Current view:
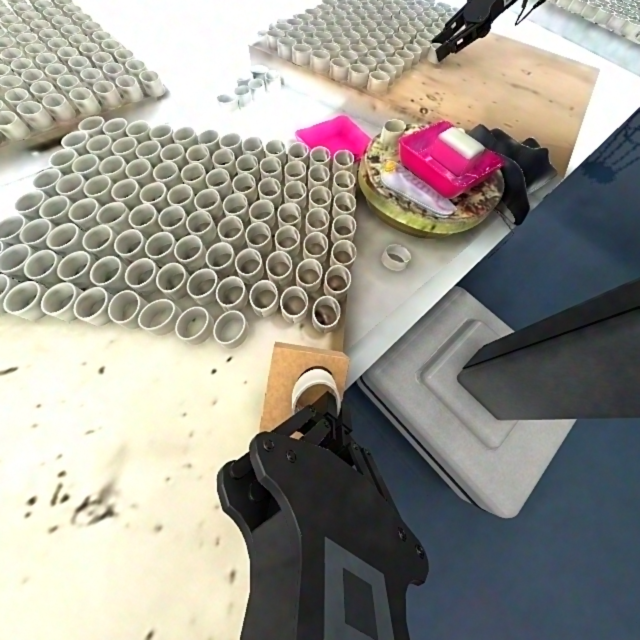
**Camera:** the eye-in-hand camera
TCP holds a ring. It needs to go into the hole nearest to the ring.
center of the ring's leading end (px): (314, 393)
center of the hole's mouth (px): (314, 390)
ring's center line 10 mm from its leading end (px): (315, 401)
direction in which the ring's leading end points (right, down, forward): [-0.10, -0.20, 0.97]
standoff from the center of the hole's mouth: 12.4 mm
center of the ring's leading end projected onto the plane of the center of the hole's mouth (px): (312, 387)
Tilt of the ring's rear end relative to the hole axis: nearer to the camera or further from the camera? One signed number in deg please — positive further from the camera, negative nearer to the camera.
+8
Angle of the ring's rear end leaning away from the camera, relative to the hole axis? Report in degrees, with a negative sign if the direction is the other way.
+8
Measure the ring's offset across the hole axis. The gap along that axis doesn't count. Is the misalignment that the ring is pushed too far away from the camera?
No
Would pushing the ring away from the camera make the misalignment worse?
No
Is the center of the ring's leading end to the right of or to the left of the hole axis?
left
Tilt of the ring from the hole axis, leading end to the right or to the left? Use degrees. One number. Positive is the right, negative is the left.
+4
